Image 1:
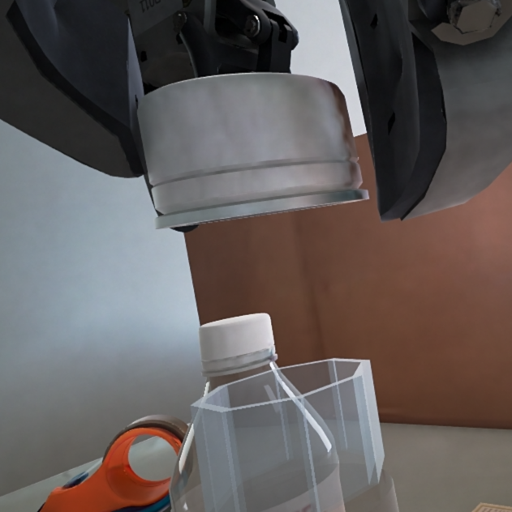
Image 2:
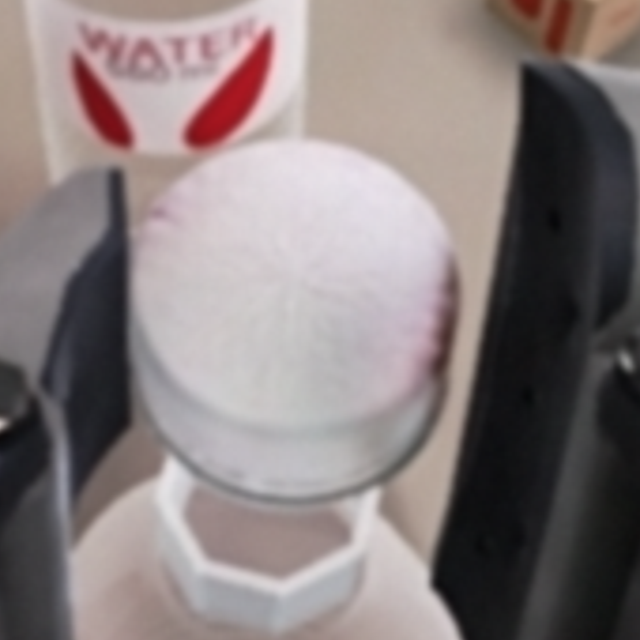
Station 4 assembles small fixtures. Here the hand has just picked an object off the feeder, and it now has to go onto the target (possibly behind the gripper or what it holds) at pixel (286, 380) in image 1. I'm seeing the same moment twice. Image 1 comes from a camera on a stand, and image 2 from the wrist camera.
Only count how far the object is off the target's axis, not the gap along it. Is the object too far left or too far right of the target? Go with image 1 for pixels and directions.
right
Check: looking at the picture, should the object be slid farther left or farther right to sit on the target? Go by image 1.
Farther left
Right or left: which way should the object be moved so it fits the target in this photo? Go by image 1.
left
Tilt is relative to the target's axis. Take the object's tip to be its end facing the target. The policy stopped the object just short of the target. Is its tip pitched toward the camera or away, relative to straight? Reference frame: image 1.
Its tip is pitched away from the camera.
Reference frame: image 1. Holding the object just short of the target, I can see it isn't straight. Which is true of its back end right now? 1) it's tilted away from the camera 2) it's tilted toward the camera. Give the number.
2
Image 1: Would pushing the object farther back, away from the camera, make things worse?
Yes
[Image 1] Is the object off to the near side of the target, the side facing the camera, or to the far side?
far
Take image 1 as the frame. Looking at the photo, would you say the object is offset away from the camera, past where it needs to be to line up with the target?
Yes
